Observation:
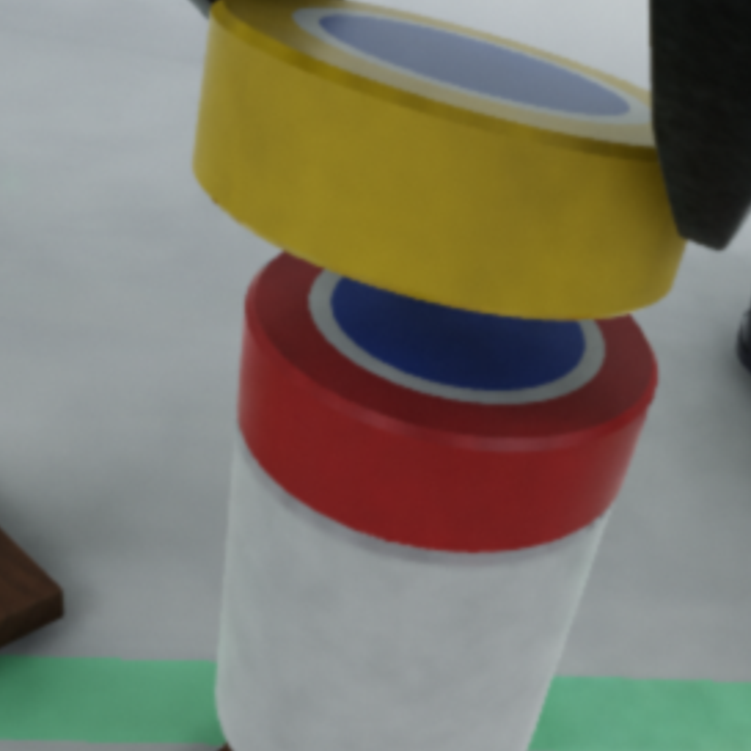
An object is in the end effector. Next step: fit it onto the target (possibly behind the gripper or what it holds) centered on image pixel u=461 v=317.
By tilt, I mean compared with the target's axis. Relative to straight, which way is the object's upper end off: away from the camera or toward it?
Its upper end is off away from the camera.

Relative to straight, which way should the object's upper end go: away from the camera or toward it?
Its upper end should go toward the camera.

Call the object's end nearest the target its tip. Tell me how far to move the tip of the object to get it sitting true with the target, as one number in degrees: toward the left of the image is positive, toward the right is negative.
-2°

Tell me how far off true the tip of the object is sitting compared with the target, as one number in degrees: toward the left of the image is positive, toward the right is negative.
2°

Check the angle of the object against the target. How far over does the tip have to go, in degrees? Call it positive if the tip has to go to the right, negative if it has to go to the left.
+2°

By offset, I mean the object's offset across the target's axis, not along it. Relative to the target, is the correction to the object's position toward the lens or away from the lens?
Away from the lens

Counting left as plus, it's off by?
3.4 mm
